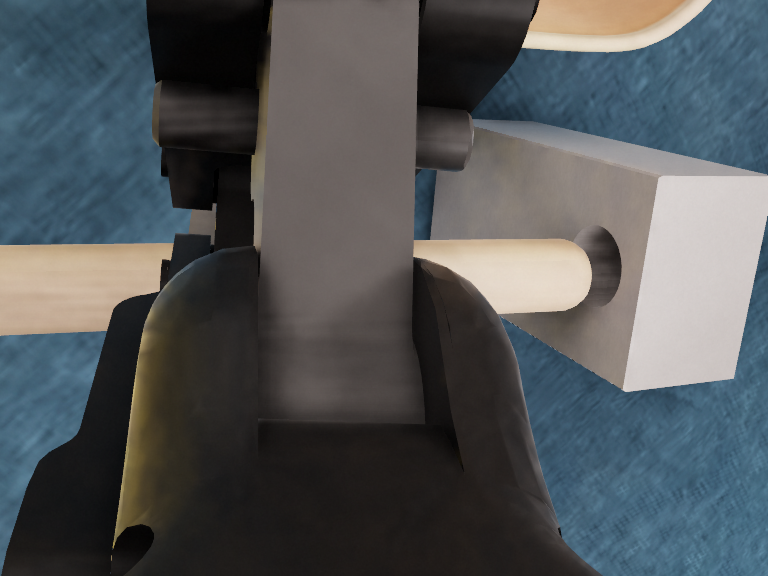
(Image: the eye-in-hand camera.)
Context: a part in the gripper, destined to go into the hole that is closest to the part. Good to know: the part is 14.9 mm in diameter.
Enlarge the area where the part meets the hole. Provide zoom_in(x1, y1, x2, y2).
zoom_in(490, 160, 680, 350)
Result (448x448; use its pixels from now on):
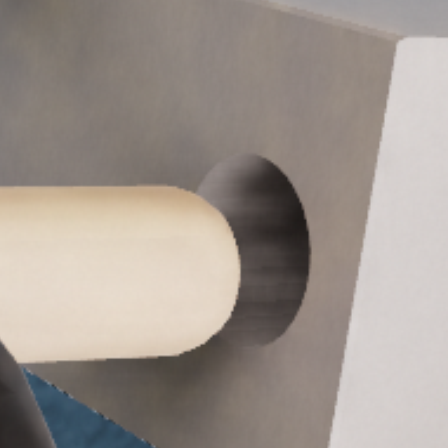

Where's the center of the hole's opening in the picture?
(245, 251)

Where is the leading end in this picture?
(212, 269)

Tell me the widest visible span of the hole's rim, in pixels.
195

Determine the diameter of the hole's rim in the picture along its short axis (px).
124

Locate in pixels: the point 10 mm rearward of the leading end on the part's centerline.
(117, 272)

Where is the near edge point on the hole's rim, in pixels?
(310, 247)

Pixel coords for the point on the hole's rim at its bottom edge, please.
(249, 349)

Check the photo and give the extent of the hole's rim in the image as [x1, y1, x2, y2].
[185, 153, 310, 347]

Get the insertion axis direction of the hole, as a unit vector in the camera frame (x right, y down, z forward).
[0.91, -0.05, 0.42]

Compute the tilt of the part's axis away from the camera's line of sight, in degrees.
54.5

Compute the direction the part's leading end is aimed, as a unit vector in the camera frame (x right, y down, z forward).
[0.92, -0.03, 0.39]

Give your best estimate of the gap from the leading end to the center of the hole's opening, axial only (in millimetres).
3.4

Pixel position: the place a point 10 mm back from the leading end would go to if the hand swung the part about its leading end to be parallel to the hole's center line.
(119, 274)

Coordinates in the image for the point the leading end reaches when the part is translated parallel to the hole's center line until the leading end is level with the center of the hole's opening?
(243, 267)

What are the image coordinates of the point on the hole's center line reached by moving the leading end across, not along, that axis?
(214, 252)

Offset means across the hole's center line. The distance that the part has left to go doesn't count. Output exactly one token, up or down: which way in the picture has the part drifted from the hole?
down

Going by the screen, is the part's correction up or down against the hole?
The correction is up on the screen.

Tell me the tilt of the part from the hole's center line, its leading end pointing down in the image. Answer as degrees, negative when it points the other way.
1.1

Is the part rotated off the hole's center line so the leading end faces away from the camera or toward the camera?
toward

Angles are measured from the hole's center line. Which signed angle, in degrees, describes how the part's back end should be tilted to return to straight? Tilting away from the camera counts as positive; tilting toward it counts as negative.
-1.8°

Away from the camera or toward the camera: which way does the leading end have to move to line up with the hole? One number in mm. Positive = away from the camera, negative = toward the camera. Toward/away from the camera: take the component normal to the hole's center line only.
-0.4
